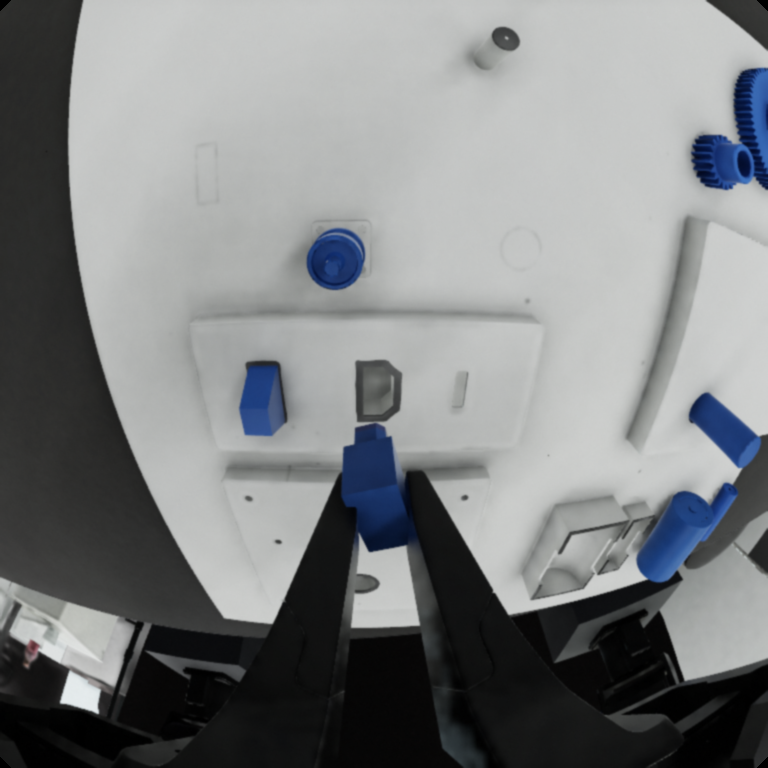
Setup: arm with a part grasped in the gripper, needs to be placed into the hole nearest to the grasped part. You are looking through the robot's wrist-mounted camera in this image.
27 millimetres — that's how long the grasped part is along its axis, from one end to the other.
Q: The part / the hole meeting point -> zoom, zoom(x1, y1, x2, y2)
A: zoom(220, 360, 440, 580)
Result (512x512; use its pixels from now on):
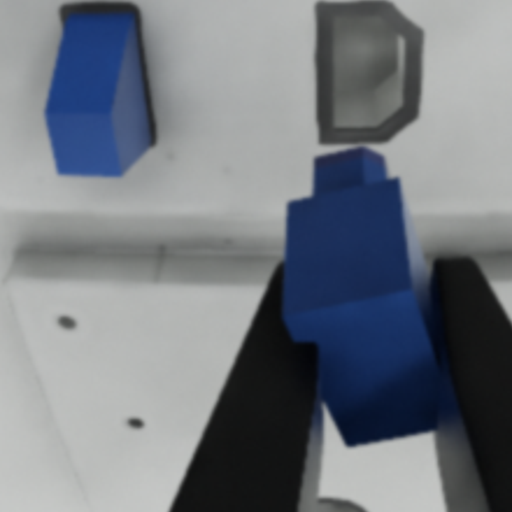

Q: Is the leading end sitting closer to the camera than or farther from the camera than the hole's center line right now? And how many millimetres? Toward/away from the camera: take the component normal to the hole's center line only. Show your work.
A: Leading end at [365, 204], hole at [368, 75]
Gap along the axis ≈ 24.3 mm
Pushed straight in, it lands at [360, 98]
Its miss has a component of 21.9 px farther from the camera
Scale that way ≈ 6.08 px/mm
Offset = 21.9 / 6.08 = 3.6 mm
Final answer: farther, 3.6 mm

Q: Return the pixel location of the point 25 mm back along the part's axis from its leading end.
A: [375, 362]

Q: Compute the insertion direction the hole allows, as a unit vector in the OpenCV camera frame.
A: [-0.04, -0.48, 0.88]

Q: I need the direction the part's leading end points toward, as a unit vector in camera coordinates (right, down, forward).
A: [-0.06, -0.48, 0.88]

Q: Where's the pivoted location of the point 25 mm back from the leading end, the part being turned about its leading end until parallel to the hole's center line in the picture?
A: [372, 363]

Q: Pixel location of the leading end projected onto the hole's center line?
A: [375, 179]
